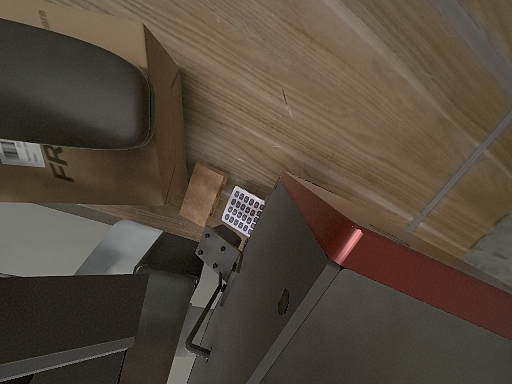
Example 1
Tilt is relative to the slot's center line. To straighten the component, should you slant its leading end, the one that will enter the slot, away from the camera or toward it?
toward

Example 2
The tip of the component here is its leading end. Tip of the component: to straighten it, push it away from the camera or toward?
Toward

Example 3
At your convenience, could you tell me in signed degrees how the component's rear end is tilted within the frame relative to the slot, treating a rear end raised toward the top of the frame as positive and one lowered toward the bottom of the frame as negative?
-3°

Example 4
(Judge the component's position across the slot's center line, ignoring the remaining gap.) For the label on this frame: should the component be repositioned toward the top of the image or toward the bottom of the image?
Bottom
